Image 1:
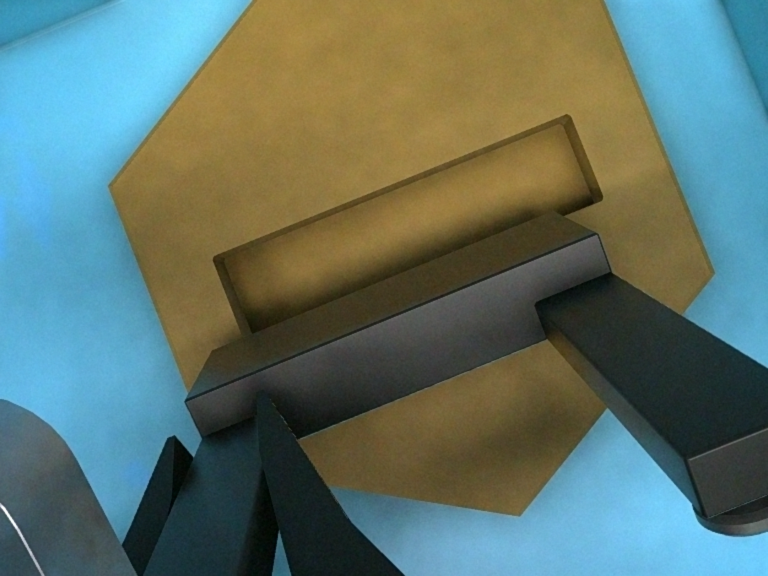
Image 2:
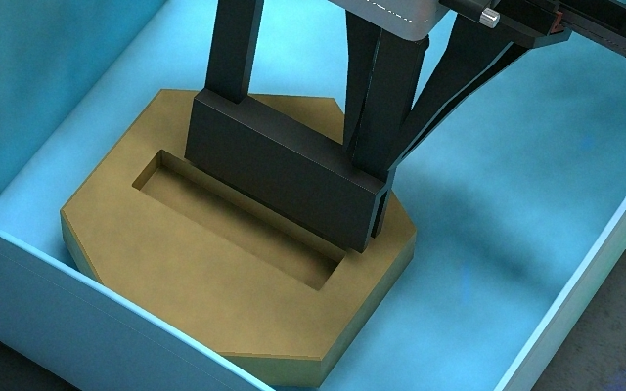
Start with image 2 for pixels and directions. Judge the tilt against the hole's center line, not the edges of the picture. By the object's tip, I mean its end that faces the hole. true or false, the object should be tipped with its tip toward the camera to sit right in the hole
false

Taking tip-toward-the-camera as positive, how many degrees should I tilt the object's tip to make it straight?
-12 degrees

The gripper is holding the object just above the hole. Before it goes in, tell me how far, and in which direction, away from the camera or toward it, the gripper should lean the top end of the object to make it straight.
12 degrees, toward the camera

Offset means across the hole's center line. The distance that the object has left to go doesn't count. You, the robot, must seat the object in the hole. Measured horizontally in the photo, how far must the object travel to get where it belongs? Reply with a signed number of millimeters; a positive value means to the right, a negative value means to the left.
-17.1 mm

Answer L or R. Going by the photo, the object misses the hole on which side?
R

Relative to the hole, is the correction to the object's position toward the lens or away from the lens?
Toward the lens

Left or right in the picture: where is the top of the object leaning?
Right

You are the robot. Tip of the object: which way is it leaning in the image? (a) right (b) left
b

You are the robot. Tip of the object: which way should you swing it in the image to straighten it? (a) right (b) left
a
